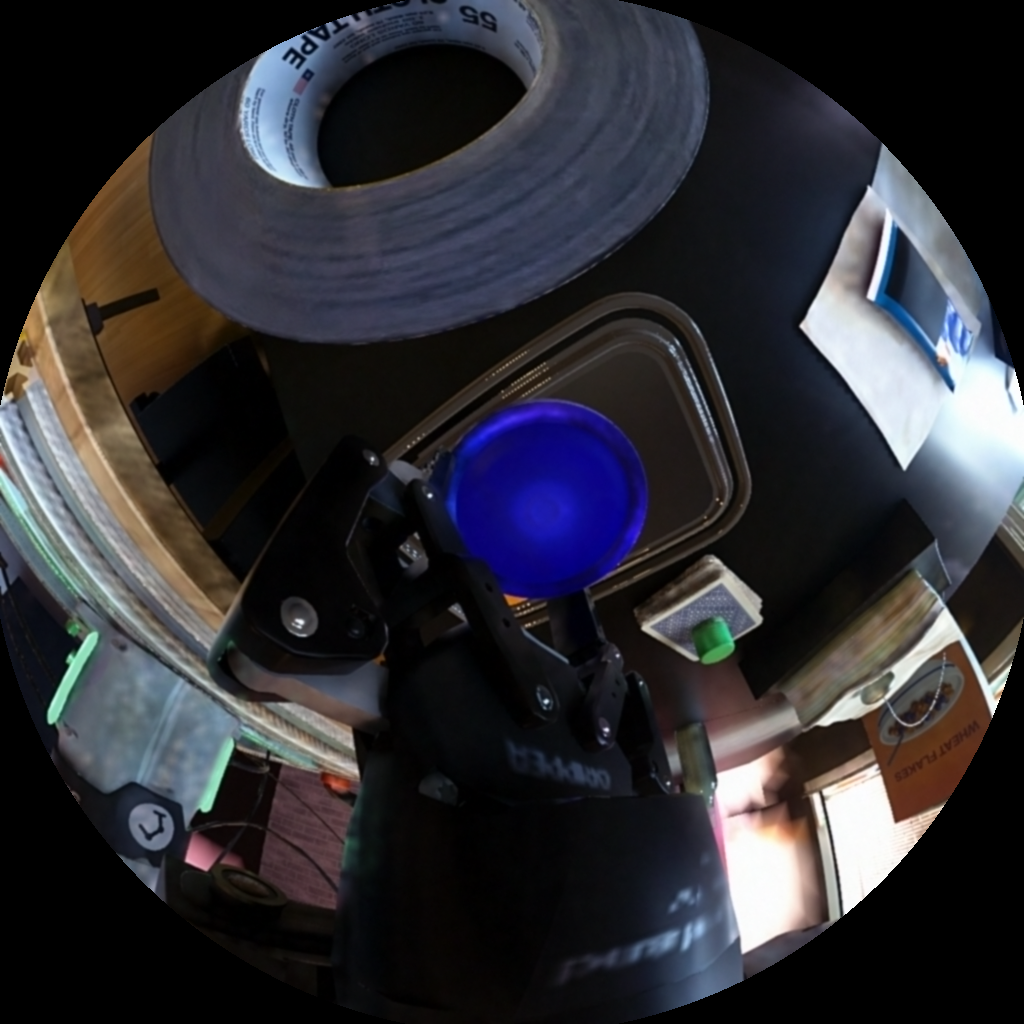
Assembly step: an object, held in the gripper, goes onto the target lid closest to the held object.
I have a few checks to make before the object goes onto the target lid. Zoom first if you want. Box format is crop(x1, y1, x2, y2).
crop(300, 110, 880, 690)
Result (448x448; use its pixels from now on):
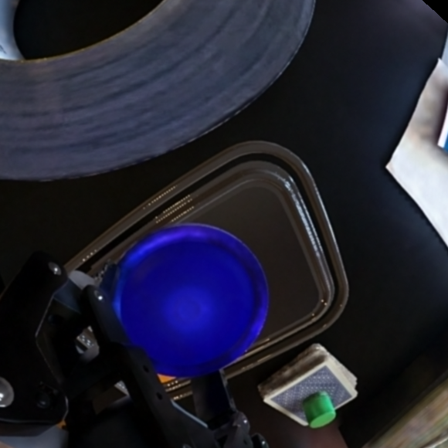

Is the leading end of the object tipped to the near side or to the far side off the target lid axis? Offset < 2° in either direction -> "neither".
far side

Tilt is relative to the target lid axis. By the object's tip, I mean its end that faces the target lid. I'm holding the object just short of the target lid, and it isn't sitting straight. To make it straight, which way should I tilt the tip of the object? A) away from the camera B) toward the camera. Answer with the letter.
B

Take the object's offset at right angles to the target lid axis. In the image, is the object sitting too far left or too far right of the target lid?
Left

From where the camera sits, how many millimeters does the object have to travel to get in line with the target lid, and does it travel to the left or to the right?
5.2 mm, to the right

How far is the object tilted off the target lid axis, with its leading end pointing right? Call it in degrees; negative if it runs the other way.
-6

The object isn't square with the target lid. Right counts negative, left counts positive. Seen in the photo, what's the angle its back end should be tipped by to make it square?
6°

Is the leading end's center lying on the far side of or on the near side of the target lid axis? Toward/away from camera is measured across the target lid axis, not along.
near side

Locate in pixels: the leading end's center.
[187, 305]

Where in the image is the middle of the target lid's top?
[197, 309]

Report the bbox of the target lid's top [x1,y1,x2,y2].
[51, 164, 329, 393]

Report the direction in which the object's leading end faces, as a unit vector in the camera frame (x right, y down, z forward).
[-0.06, -0.42, 0.91]

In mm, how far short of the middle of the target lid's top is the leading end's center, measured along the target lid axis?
11.7 mm

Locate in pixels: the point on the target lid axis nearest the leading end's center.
[199, 322]

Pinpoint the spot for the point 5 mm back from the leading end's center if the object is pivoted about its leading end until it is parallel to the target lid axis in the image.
[188, 311]
